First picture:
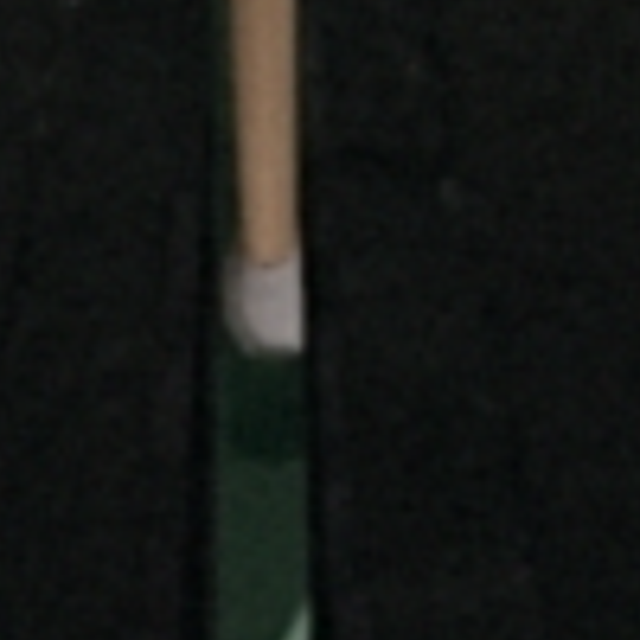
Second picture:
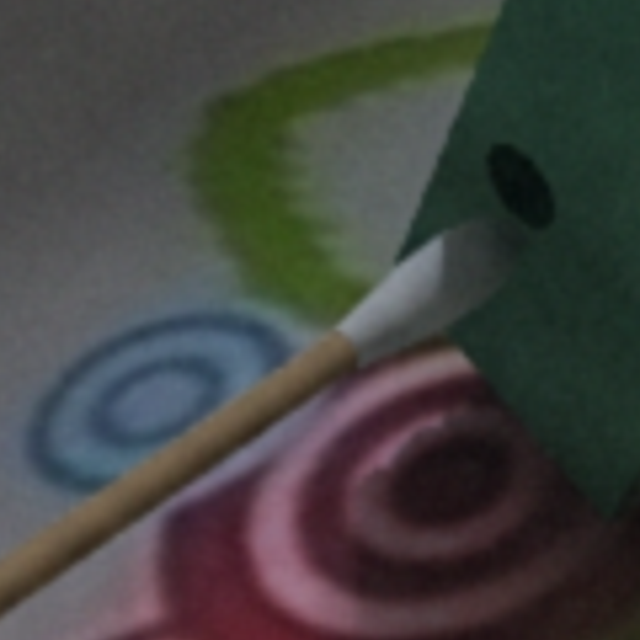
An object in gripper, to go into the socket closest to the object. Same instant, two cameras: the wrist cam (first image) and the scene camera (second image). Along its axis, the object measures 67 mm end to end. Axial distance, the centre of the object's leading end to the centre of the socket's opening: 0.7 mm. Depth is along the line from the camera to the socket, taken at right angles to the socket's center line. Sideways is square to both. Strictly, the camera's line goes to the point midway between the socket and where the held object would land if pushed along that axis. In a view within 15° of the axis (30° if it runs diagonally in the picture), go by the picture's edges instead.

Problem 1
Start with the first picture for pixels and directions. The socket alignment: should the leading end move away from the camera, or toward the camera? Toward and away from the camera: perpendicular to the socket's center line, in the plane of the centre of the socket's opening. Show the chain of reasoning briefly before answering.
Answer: The first picture: leading end at (272, 327), socket at (270, 396)
The second picture: leading end at (517, 230), socket at (520, 186)
Let g be the gap along the axis, d the offset away from the first picture's camera, and s the offset to the right in the first picture
s ≈ 0.0 mm
In the first picture it looks 2.5 mm out along the axis: 0.27 g + 0.96 d = 2.5
In the second picture it looks 1.4 mm out along the axis: 0.88 g + 0.32 d + 0.35 s = 1.4
Solving: g = 0.7 mm, d = 2.4 mm
Answer: toward
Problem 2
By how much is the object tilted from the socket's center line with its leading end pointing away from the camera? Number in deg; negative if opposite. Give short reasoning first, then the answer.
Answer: Leading end at (272, 327)
30 mm back along its center line: (263, 72)
If it were straight, that would be at (280, 53)
The difference has a component of 19.1 px toward the camera
At about 29.12 px/mm, that's 19.1 / 29.12 = 0.7 mm
Its back end leans asin(0.7 / 30) = 1° that way, so its leading end points away from the camera
Answer: 1
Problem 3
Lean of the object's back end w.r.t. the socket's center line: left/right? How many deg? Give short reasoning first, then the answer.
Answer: Leading end at (272, 327)
30 mm back along its center line: (263, 72)
If it were straight, that would be at (280, 53)
The difference has a component of 15.6 px left
At about 28.3 px/mm, that's 15.6 / 28.3 = 0.6 mm
Its back end leans asin(0.6 / 30) = 1° that way, so its leading end points right
Answer: left, 1 degree
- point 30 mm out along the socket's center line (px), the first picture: (278, 132)
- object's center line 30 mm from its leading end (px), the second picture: (49, 555)
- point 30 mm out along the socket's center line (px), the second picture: (46, 512)
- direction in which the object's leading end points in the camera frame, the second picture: [0.68, -0.39, 0.62]
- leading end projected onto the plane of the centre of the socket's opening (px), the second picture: (527, 223)
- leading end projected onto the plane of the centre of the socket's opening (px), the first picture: (271, 332)
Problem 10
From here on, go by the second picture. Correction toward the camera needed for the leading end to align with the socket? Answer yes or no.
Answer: yes
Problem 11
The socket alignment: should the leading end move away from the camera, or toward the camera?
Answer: toward
